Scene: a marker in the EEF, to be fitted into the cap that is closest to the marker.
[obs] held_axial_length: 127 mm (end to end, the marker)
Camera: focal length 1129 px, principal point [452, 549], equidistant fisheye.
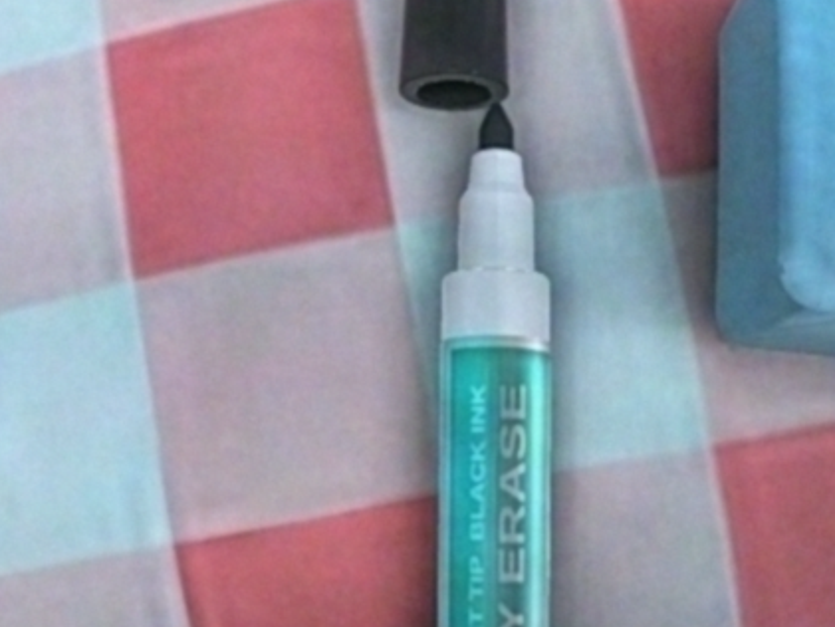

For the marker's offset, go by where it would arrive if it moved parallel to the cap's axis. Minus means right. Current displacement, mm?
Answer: -6.1 mm

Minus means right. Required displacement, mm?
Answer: 6.1 mm

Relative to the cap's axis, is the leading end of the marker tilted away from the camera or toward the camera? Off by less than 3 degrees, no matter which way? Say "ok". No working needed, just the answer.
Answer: ok

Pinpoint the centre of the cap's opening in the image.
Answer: [454, 93]

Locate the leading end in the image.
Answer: [496, 103]

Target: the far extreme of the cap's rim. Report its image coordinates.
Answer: [454, 106]

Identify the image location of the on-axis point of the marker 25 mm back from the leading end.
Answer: [496, 269]

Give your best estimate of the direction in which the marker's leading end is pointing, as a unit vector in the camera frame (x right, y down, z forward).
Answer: [0.01, -1.00, -0.03]

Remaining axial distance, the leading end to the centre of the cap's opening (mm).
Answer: 1.4 mm

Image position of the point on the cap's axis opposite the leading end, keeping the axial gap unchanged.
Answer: [453, 102]

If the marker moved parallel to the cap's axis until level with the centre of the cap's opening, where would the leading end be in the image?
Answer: [496, 94]
